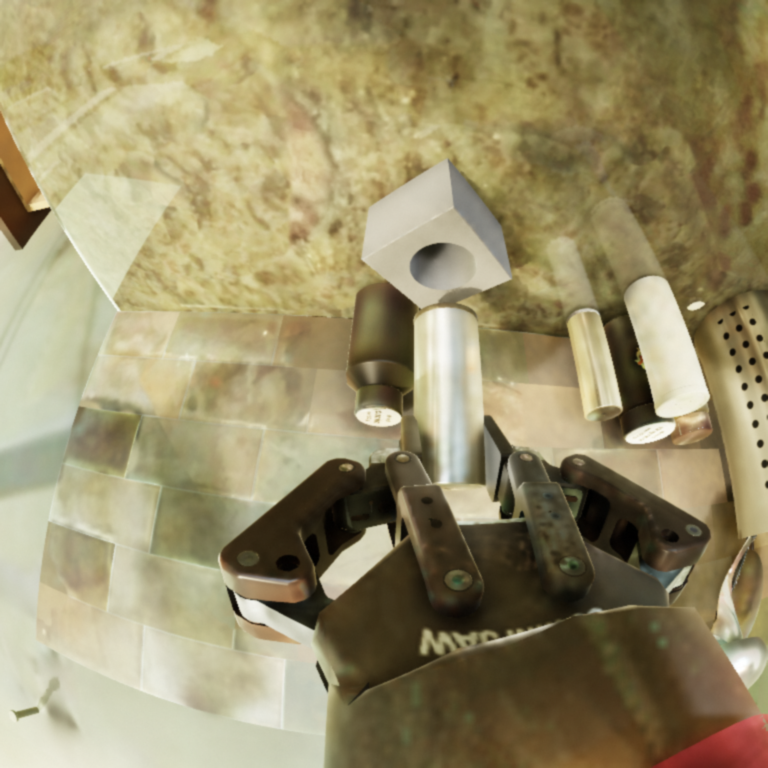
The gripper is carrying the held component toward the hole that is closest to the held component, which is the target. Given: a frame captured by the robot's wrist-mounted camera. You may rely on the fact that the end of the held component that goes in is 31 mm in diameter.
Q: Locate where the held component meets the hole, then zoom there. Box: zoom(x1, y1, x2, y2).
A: zoom(230, 160, 580, 510)
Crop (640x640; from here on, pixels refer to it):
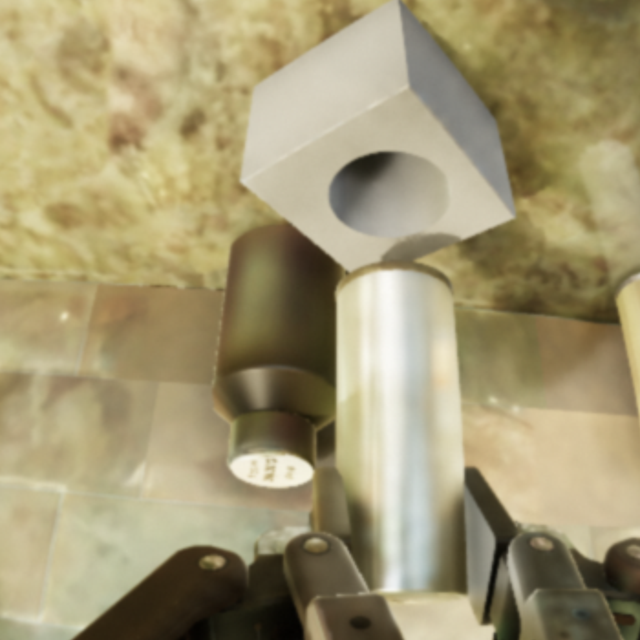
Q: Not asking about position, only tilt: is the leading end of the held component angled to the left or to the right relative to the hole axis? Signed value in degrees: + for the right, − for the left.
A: -1
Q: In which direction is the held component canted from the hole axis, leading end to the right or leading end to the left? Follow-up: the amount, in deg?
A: Left, 1 degree
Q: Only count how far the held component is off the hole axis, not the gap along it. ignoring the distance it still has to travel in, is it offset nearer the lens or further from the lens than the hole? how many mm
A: further from the lens, 15.0 mm
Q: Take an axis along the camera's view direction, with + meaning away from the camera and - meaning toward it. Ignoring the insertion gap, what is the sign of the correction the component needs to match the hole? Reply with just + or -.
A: -
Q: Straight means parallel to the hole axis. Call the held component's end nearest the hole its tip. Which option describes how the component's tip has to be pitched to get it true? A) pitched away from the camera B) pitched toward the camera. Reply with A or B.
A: A
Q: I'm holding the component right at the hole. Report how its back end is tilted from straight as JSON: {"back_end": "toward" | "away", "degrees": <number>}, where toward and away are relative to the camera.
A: {"back_end": "away", "degrees": 7}
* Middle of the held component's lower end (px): (394, 291)
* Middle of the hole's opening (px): (389, 197)
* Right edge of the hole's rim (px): (451, 195)
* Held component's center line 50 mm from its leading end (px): (400, 474)
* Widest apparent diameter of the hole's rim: 123 px
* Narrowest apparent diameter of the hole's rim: 86 px
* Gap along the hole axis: 20.5 mm
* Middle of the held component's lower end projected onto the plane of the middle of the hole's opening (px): (391, 234)
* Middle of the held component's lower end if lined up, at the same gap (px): (392, 255)
